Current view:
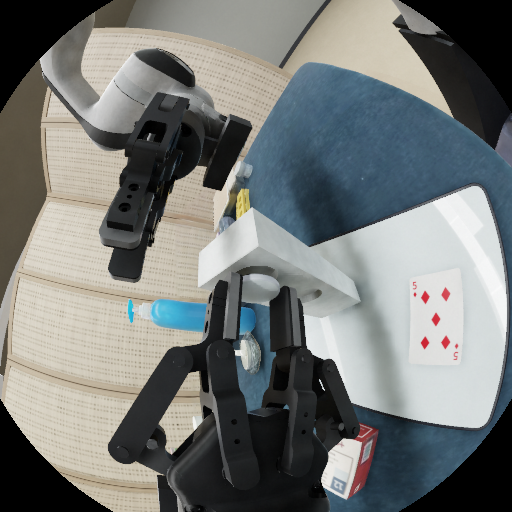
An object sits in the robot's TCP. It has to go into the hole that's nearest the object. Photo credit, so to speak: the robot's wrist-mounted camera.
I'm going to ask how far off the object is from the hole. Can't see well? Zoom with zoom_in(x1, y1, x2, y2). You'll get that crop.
zoom_in(210, 220, 310, 320)
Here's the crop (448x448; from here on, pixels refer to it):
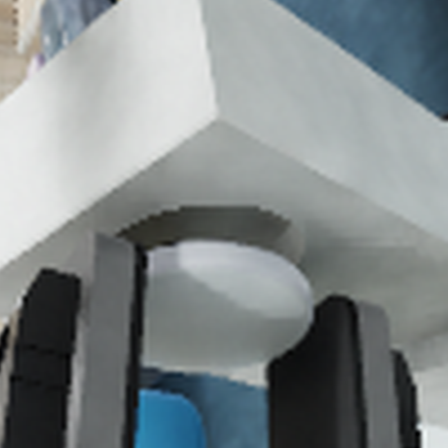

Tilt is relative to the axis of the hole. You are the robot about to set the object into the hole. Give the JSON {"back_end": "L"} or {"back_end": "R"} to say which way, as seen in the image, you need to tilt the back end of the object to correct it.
{"back_end": "R"}

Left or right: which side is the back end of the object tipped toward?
Left

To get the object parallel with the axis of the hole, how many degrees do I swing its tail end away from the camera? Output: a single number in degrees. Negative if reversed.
+5
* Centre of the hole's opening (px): (199, 261)
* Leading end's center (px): (202, 276)
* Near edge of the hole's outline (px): (191, 206)
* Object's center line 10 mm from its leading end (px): (204, 339)
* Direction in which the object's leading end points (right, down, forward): [-0.03, -0.77, 0.64]
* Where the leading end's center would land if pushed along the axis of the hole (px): (199, 256)
